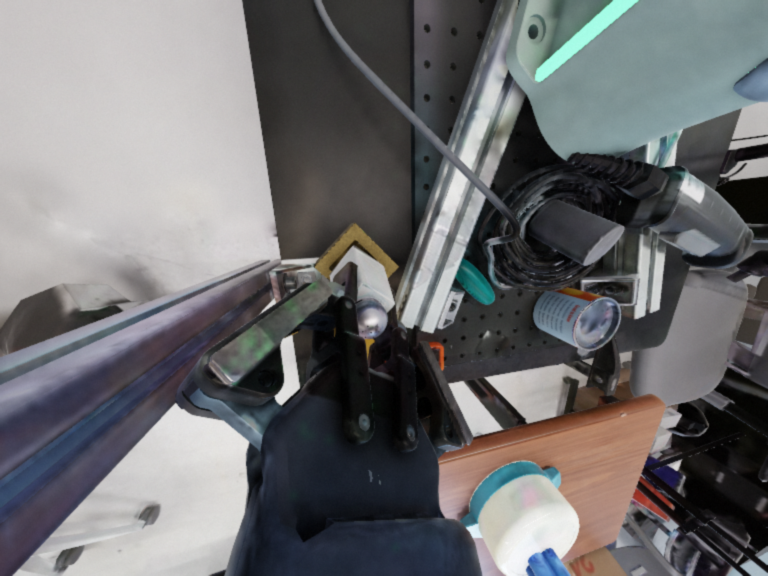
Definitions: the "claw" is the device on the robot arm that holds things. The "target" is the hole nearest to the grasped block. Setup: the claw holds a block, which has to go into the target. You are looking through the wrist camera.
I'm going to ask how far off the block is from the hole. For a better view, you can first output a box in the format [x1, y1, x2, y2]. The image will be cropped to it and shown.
[270, 200, 420, 350]
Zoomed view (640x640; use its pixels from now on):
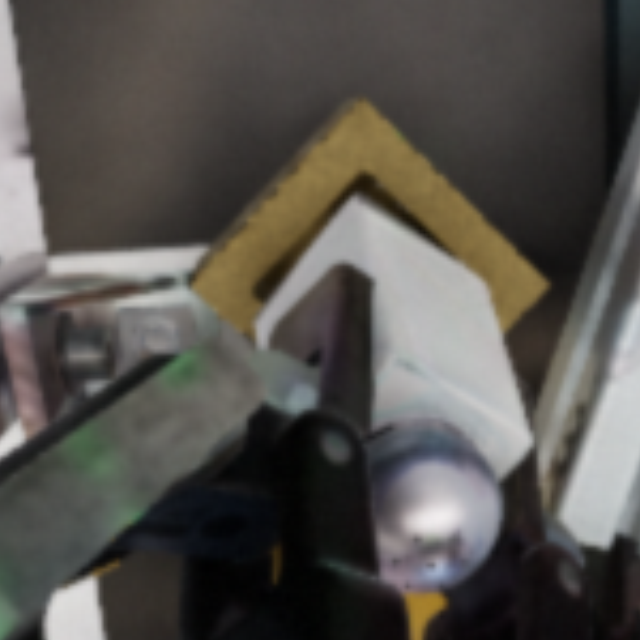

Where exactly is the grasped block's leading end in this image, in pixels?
(371, 299)

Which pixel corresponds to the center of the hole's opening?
(368, 287)

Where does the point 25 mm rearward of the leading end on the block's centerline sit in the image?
(385, 362)

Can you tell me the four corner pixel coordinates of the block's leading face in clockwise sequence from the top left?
(356, 186), (489, 283), (385, 399), (250, 317)

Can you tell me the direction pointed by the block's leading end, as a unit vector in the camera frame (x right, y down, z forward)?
[-0.20, -0.52, 0.83]

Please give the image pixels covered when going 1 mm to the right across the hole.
4.7

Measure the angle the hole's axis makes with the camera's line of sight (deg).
11

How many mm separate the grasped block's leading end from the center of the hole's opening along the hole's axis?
Unclear from nearly end-on: probably 5 to 26 mm. A side view would help.

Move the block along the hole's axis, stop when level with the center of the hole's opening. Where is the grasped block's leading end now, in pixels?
(367, 292)

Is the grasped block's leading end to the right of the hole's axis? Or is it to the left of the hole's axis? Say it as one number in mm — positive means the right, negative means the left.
-0.3

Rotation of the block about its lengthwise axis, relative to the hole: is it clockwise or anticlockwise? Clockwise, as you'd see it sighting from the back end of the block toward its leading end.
anticlockwise

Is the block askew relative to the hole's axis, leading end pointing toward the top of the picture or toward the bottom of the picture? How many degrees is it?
16° up

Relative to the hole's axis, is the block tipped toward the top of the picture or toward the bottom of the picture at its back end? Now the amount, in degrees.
16° down
